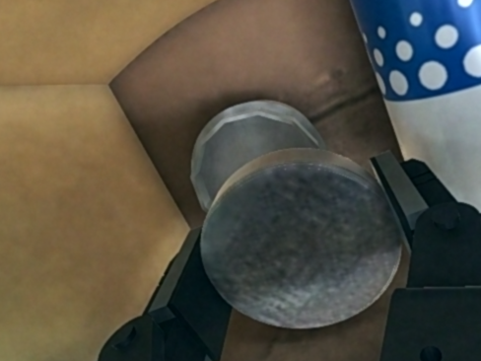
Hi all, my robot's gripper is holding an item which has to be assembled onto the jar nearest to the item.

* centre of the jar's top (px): x=259, y=178
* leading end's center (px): x=302, y=232
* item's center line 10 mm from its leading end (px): x=302, y=252
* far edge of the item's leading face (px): x=291, y=302
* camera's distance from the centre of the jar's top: 13.1 cm
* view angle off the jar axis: 21°
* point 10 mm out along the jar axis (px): x=256, y=188
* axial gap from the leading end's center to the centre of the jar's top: 2.7 cm
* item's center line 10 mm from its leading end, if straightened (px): x=302, y=249
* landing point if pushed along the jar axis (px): x=301, y=198
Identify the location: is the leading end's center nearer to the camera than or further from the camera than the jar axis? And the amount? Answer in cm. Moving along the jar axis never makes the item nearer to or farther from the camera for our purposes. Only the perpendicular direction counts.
further, 0.6 cm
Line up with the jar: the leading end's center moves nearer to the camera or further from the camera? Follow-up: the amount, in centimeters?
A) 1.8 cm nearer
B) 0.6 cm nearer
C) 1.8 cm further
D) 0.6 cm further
B
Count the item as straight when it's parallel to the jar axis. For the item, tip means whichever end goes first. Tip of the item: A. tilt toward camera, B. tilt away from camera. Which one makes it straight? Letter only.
B
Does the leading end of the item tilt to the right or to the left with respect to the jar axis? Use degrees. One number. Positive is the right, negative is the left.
0
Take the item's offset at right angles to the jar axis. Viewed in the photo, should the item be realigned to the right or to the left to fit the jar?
Left
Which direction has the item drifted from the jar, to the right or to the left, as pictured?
It has drifted to the right.
